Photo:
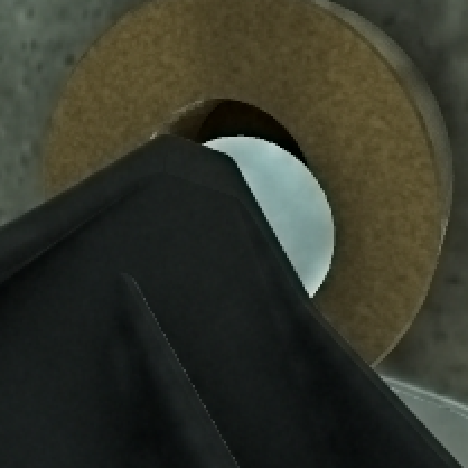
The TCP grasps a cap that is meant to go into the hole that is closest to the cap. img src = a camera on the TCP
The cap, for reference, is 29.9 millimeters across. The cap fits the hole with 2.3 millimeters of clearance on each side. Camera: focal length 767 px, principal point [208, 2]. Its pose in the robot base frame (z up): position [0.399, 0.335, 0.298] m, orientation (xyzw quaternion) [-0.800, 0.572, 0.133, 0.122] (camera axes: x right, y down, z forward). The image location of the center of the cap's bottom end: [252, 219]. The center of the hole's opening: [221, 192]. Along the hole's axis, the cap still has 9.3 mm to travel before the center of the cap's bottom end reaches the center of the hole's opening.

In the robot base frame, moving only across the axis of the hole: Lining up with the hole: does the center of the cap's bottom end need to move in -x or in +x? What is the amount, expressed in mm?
1 mm -x
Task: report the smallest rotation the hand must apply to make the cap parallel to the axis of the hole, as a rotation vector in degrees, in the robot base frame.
[2, 10, 0]
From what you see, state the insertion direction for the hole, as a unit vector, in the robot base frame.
[0.00, 0.00, -1.00]
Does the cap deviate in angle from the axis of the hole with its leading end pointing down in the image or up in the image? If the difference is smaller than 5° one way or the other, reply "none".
Up
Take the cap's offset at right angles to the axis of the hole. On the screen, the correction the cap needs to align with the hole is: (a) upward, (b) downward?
(a) upward
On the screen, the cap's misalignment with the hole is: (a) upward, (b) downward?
(b) downward
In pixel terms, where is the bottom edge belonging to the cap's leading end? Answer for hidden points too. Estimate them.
[257, 302]
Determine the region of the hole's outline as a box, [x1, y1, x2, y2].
[137, 98, 313, 288]
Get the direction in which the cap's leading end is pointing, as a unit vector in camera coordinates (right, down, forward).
[0.43, -0.11, 0.90]
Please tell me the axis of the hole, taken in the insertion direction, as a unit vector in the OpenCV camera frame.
[0.35, 0.04, 0.93]
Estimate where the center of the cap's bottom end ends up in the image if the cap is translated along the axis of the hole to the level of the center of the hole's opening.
[267, 207]
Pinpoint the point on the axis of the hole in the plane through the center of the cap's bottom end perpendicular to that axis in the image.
[203, 203]
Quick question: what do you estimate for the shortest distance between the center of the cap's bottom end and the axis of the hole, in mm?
9
